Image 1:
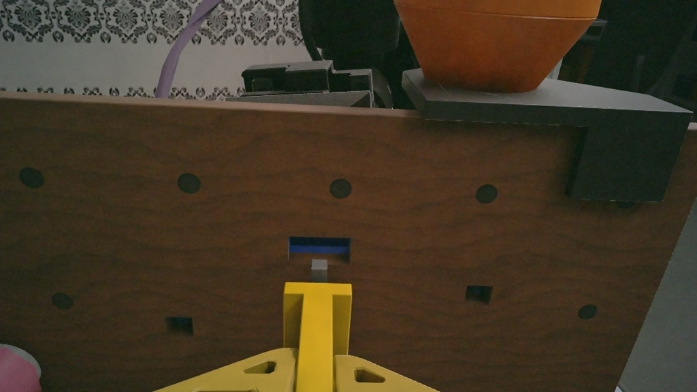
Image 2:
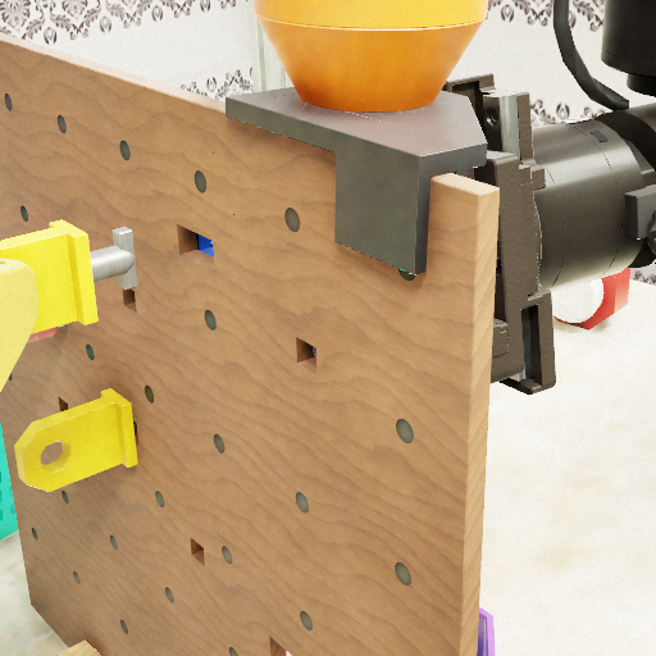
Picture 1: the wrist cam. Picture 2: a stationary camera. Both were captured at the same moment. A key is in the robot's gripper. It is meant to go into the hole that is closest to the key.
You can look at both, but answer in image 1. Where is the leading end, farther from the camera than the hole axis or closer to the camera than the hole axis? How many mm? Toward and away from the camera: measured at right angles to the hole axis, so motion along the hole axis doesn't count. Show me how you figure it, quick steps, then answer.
Image 1: leading end at [318, 285], hole at [319, 250]
Image 2: leading end at [132, 256], hole at [195, 247]
Let g be the gap along the axis, d the offset away from image 1's camera, and s the offset to the right in image 1
s ≈ -0.1 mm
In image 1 it looks 8.6 mm out along the axis: 0.55 g + 0.84 d = 8.6
In image 2 it looks 16.7 mm out along the axis: 0.88 g + 0.19 d - 0.45 s = 16.7
Solving: g = 19.5 mm, d = -2.5 mm
So: 2.5 mm closer
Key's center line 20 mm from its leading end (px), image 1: [316, 343]
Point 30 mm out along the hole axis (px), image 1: [318, 321]
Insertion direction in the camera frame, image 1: [-0.04, -0.45, 0.89]
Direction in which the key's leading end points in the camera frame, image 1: [-0.03, -0.45, 0.89]
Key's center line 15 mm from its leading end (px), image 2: [80, 270]
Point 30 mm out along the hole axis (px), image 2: [97, 275]
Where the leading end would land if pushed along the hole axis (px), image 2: [194, 239]
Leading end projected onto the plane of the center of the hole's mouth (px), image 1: [319, 243]
